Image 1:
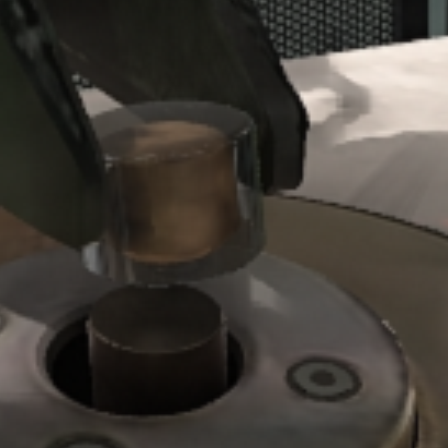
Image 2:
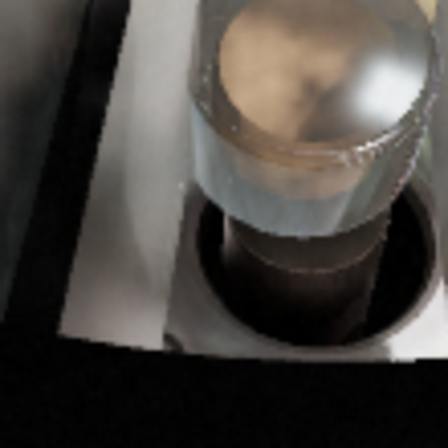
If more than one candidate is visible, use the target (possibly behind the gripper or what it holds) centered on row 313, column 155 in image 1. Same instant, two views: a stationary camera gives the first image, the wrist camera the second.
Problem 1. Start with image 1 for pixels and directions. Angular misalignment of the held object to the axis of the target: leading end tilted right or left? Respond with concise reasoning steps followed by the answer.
Leading end at [170, 246]
10 mm back along its center line: [161, 175]
If it were straight, that would be at [166, 176]
The difference has a component of 4.5 px left
At about 7.84 px/mm, that's 4.5 / 7.84 = 0.6 mm
Its tail end leans asin(0.6 / 10) = 3° that way, so its leading end points right
Answer: right
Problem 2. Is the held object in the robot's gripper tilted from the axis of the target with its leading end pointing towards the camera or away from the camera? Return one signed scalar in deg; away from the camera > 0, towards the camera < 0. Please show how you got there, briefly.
If it were straight, the held object would be seen about 63° from end-on
It's seen about 67° from end-on
Its tail end leans 67 - 63 = 4° away from the camera, so its leading end points towards the camera
Answer: -4
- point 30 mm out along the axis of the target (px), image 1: [142, 105]
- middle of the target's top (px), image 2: [308, 200]
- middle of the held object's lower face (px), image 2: [300, 132]
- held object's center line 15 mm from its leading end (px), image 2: [310, 58]
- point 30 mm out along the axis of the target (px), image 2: [329, 37]
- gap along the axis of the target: 10.4 mm
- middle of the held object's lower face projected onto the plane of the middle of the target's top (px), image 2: [294, 182]
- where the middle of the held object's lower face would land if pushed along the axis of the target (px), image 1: [174, 316]
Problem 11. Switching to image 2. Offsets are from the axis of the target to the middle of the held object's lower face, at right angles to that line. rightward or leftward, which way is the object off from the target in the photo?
leftward
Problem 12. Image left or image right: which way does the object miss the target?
Image left
